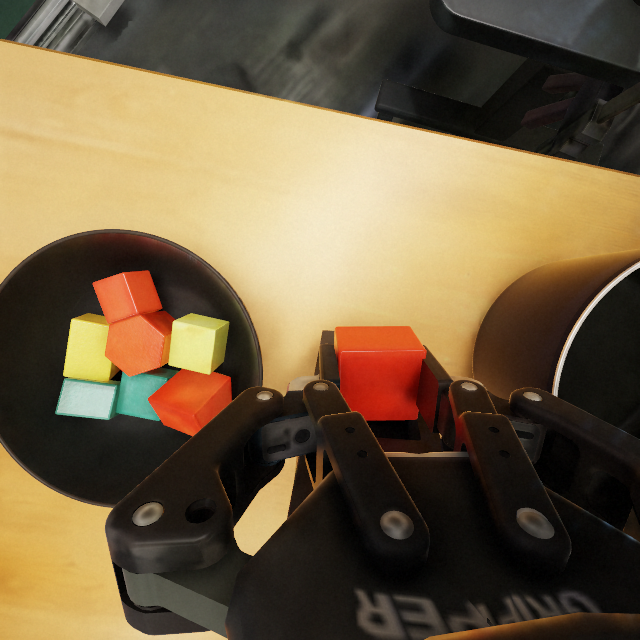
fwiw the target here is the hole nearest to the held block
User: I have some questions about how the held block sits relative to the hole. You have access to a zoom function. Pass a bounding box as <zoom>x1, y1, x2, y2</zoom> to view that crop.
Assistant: <zoom>270, 290, 460, 480</zoom>
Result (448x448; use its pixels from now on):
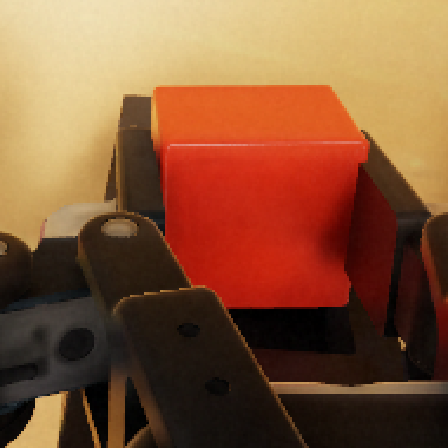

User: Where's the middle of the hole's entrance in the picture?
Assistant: (240, 291)

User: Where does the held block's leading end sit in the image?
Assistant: (242, 269)

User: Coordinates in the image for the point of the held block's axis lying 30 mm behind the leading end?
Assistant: (252, 136)

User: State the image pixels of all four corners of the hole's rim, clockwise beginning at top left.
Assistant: (143, 237), (334, 250), (357, 355), (132, 338)

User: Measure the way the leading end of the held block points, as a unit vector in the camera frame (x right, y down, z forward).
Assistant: [-0.01, 0.92, 0.38]

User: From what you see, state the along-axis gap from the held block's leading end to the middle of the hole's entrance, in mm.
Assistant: 4.9 mm

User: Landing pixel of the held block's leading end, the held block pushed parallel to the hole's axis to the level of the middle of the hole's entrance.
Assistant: (240, 288)

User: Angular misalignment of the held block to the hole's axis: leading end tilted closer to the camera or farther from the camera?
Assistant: closer

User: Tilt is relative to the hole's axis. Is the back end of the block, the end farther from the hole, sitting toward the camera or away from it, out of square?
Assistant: Away from it

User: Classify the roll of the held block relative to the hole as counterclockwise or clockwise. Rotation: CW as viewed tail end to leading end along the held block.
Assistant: counterclockwise

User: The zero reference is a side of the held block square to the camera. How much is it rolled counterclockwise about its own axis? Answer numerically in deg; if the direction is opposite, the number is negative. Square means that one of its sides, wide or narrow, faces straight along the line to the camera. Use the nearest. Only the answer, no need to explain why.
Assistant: 12

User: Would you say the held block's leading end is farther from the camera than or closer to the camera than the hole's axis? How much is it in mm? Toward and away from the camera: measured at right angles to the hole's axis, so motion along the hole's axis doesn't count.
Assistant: farther, 0.8 mm

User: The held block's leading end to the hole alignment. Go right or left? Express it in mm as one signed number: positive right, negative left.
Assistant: 0.2

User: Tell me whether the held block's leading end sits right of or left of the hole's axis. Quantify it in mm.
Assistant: left, 0.2 mm

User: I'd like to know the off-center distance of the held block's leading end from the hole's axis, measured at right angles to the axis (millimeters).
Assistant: 0.8 mm
